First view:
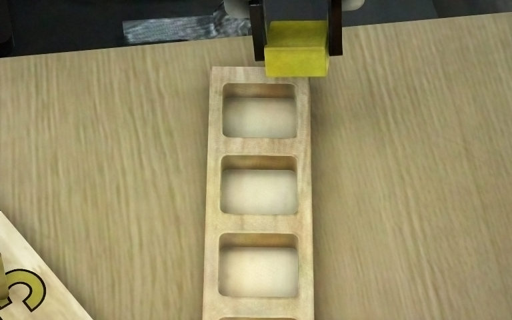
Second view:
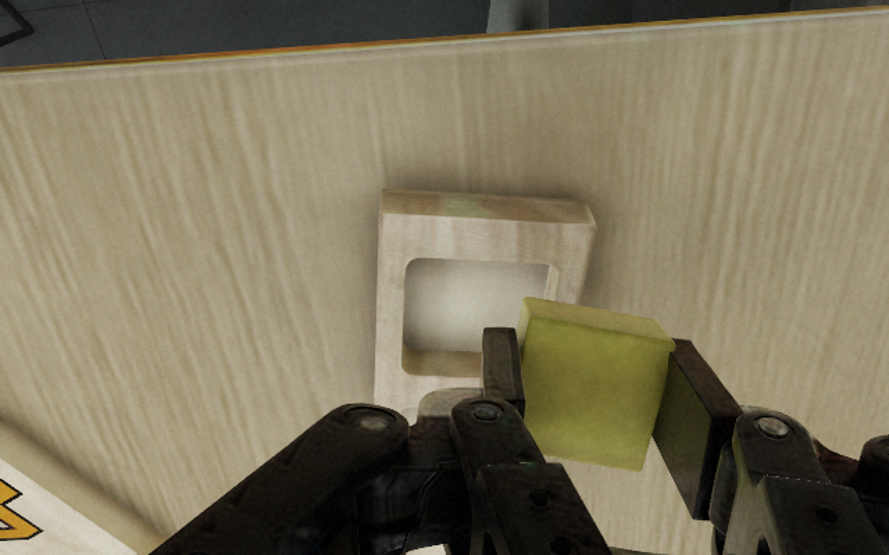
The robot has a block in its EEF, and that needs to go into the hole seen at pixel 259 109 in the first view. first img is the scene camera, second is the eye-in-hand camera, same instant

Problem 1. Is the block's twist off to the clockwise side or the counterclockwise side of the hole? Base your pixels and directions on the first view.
clockwise
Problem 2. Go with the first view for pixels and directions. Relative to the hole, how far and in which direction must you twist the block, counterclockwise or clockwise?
Twist it 6° counterclockwise.
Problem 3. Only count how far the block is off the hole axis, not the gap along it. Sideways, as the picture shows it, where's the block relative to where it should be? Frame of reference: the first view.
Too far right
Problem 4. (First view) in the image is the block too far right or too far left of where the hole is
too far right
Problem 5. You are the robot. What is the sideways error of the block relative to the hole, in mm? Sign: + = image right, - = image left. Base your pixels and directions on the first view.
+20.4 mm
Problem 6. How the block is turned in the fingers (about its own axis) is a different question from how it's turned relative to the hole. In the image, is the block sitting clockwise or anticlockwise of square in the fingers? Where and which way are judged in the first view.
clockwise
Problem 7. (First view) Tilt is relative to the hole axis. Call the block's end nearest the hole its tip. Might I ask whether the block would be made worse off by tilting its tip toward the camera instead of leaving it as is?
Yes
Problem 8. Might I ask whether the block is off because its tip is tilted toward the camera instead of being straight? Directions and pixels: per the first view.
Yes
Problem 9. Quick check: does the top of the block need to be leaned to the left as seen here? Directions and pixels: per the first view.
No.
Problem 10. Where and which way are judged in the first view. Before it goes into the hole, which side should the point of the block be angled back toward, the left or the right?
It should be angled back toward the left.
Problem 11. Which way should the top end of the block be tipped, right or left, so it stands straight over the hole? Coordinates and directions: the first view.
It should be tipped right.
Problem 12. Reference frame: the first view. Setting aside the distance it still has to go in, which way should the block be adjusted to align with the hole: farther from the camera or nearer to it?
Nearer
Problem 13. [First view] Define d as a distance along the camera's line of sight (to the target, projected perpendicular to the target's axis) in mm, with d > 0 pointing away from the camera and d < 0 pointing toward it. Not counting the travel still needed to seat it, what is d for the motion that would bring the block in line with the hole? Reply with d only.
-8.3
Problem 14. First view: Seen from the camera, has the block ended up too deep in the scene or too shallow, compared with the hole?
Too deep
